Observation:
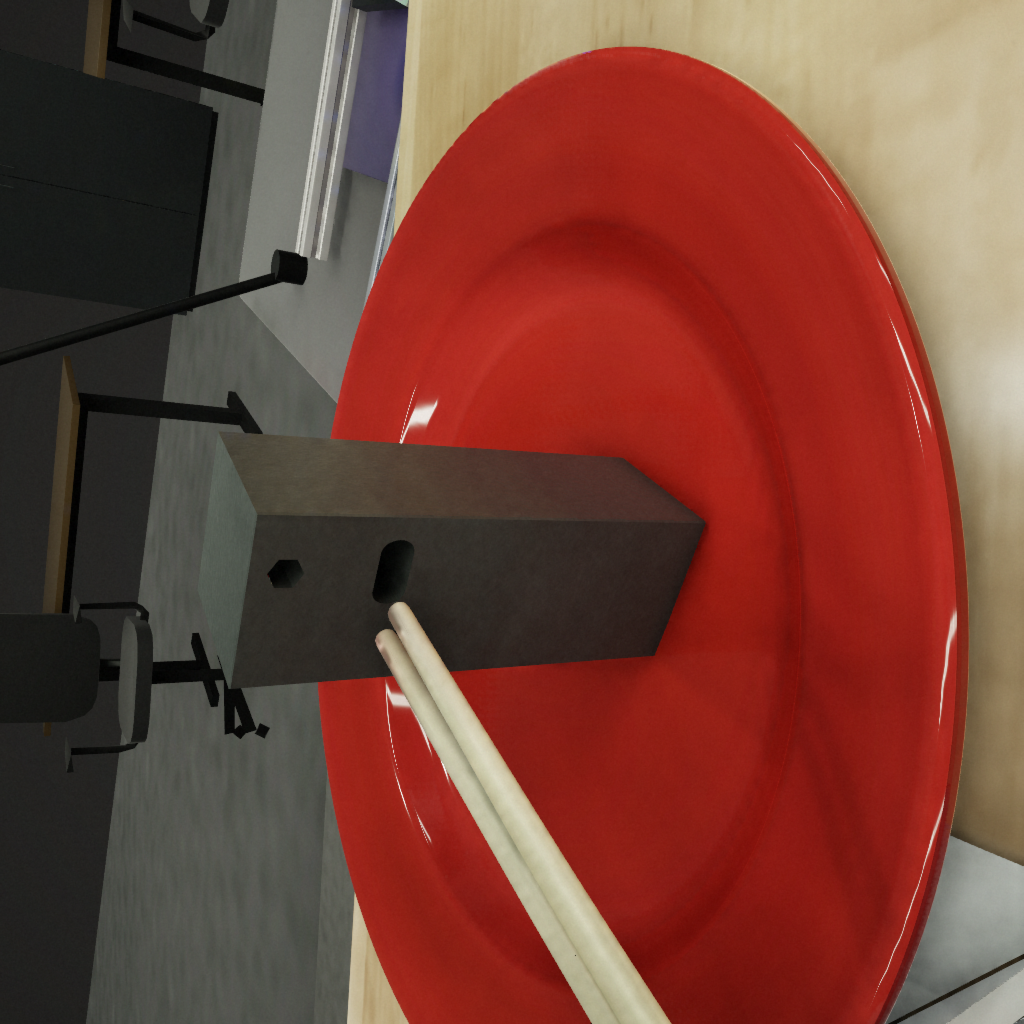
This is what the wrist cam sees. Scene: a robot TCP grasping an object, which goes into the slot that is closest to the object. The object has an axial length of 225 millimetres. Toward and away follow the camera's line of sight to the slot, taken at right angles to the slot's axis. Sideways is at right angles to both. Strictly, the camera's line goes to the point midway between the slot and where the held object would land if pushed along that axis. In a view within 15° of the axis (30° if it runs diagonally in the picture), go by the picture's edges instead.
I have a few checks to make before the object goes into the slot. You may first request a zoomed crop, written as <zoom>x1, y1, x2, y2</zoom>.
<zoom>260, 420, 600, 760</zoom>
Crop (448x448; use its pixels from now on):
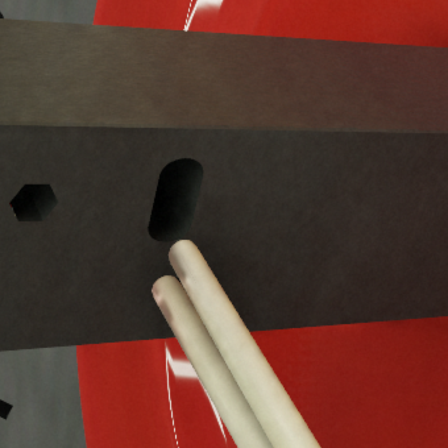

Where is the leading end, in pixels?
[170, 264]

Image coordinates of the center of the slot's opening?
[175, 200]

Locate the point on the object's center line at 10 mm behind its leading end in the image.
[206, 325]

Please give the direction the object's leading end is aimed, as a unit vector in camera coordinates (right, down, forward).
[-0.52, -0.68, 0.51]

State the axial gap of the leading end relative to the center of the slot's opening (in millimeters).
11

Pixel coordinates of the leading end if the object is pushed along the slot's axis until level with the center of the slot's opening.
[142, 217]

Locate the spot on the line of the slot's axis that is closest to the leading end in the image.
[205, 245]

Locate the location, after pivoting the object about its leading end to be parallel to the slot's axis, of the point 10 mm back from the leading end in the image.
[197, 310]

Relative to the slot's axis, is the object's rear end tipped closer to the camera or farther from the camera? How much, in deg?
20.0° farther

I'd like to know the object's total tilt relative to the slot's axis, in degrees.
20.0
